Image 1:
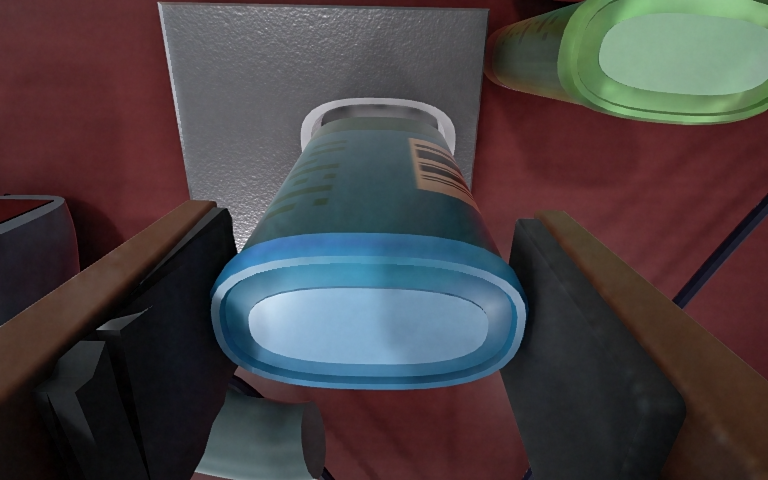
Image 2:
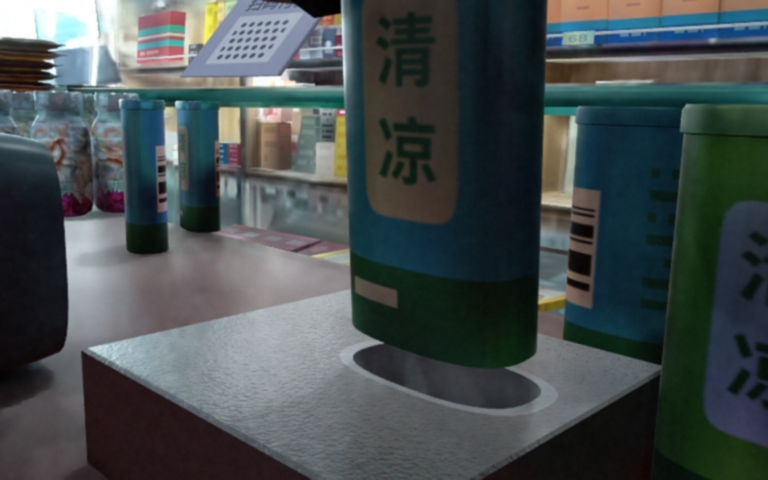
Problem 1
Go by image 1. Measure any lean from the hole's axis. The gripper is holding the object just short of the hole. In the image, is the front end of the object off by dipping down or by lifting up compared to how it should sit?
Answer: up

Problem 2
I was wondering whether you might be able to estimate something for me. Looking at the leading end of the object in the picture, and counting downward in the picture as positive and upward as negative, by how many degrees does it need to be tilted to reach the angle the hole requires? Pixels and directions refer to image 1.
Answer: +4°

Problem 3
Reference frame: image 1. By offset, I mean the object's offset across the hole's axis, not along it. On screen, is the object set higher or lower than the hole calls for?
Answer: lower

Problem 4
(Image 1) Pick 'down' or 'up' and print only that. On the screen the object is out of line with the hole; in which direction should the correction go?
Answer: up
